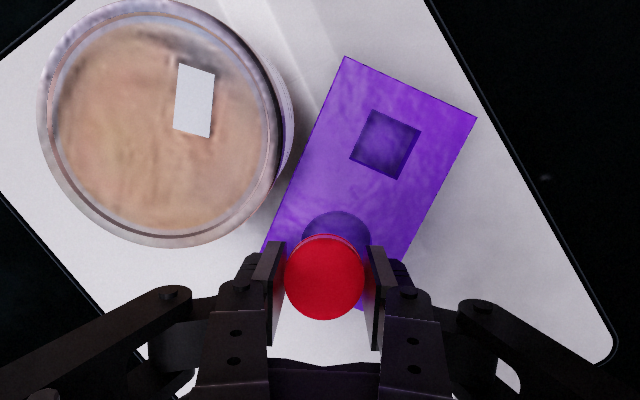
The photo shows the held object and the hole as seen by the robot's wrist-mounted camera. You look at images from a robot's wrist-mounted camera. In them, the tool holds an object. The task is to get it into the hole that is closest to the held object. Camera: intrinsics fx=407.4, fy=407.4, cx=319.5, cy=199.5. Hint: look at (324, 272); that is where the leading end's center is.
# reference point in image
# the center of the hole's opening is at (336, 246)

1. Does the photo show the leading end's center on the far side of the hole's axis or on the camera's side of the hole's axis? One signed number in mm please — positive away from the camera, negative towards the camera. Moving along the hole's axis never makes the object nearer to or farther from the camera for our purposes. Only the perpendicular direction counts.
0.6
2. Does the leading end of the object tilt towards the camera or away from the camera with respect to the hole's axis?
Away
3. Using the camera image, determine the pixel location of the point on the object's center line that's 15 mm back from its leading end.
(323, 280)
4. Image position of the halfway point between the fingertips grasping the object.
(324, 273)
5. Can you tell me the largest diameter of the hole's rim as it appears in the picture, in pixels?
72 px
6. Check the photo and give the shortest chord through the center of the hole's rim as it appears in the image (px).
68 px
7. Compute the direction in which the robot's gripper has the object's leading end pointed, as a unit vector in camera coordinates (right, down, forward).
[0.02, -0.01, 1.00]
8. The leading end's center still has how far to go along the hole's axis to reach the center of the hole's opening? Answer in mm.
26.5 mm
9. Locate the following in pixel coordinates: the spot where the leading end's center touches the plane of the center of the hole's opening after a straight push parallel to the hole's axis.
(325, 247)
